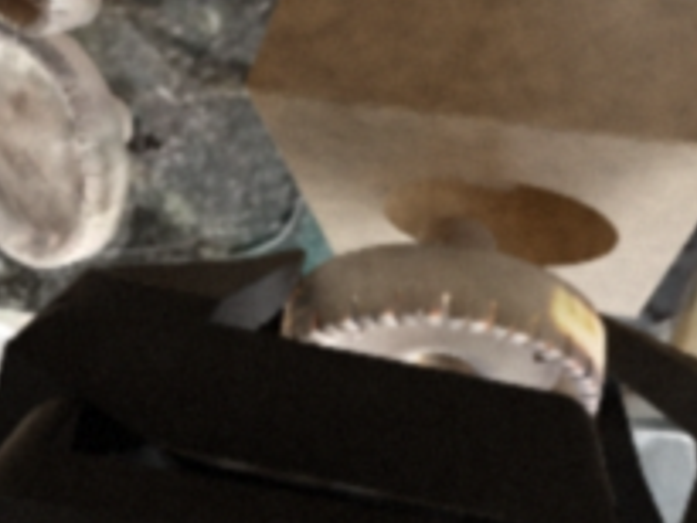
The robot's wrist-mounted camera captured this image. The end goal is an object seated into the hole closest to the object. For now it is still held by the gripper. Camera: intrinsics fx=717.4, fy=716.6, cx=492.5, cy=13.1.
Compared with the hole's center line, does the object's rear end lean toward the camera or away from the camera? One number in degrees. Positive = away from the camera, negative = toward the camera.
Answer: -15

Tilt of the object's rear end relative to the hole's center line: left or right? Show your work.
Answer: Leading end at [457, 238]
30 mm back along its center line: [442, 359]
If it were straight, that would be at [434, 370]
The difference has a component of 6.3 px right
At about 4.56 px/mm, that's 6.3 / 4.56 = 1.4 mm
Its rear end leans asin(1.4 / 30) = 3° that way, so its leading end points left
=> Right
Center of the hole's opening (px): [499, 227]
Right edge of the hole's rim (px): [616, 246]
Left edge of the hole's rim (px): [382, 209]
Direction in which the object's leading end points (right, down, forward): [0.07, -0.63, 0.77]
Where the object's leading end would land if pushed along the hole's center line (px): [461, 215]
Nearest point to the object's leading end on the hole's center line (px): [496, 250]
